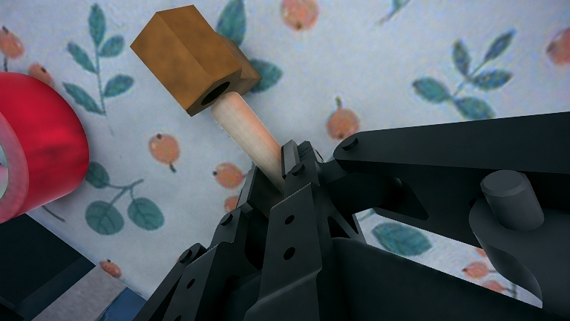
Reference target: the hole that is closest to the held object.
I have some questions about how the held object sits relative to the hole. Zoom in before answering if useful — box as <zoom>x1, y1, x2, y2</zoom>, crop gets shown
<zoom>140, 60, 290, 210</zoom>
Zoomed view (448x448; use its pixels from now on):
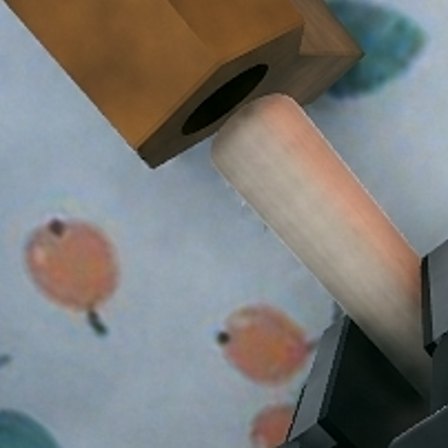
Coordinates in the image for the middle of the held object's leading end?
(236, 112)
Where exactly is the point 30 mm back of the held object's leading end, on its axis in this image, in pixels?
(363, 261)
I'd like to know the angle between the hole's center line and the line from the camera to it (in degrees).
78°
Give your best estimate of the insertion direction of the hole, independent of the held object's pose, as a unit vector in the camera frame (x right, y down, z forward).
[-0.63, -0.76, -0.17]
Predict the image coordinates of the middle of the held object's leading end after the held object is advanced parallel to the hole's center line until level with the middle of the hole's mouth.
(223, 97)
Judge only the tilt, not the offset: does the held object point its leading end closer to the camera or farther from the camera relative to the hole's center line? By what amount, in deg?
closer, 7°
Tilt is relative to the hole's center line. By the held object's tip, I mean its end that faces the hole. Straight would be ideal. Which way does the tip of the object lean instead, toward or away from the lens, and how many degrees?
Toward the lens, 7°
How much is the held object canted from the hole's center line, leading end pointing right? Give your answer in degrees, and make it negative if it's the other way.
-1
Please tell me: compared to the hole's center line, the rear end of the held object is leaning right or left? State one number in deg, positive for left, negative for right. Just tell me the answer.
-1
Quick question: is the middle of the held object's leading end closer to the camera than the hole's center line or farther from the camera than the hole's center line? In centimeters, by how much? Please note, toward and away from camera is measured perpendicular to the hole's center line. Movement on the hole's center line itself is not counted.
closer, 0.17 cm
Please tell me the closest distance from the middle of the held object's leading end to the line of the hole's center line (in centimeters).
0.17 cm
